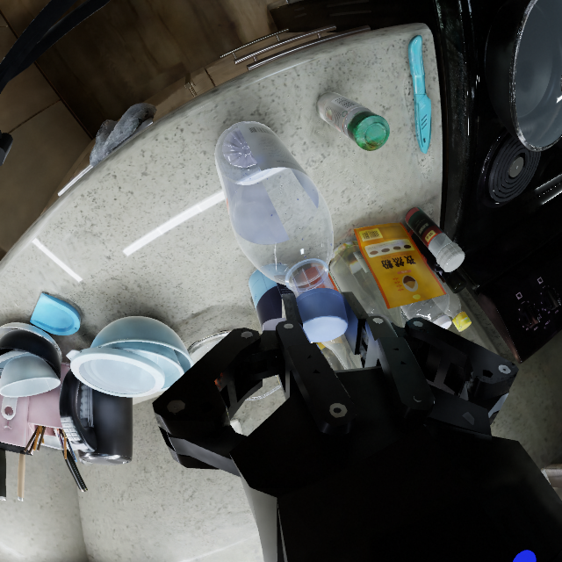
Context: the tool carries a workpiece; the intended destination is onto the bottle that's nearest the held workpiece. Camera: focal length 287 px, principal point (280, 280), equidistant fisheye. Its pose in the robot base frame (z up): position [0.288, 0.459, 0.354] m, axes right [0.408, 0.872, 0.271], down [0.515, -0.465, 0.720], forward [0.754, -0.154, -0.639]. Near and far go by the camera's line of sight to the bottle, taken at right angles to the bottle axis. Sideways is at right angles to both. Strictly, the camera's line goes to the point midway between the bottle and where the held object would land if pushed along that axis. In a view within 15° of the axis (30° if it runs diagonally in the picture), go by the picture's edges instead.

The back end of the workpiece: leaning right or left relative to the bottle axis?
Left
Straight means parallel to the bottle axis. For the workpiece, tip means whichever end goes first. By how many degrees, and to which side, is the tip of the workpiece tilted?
12.4° to the right
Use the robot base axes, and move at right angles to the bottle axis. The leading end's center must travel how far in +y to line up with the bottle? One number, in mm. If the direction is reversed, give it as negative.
+0.3
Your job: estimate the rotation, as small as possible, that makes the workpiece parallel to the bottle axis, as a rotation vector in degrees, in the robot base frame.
[-12, 4, 0]
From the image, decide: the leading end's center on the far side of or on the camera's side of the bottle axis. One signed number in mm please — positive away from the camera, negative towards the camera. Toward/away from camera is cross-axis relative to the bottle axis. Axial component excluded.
-5.9
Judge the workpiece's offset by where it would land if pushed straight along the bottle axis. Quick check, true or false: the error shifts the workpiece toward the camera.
True
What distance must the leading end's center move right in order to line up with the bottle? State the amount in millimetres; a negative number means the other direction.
+0.8
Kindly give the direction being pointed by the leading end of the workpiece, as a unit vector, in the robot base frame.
[0.08, 0.21, -0.98]
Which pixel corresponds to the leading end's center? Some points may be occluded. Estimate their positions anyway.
(318, 303)
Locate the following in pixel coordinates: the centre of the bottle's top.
(316, 295)
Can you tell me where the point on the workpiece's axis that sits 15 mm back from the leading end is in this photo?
(321, 325)
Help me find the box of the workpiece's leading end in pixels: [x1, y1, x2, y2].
[293, 287, 343, 317]
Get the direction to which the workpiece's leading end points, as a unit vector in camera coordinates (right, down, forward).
[-0.05, -0.76, 0.65]
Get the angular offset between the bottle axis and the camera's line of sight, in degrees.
55.8°
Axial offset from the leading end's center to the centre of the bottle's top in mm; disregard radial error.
9.7 mm
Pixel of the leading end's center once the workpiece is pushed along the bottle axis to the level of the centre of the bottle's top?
(312, 291)
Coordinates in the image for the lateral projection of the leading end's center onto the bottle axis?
(321, 307)
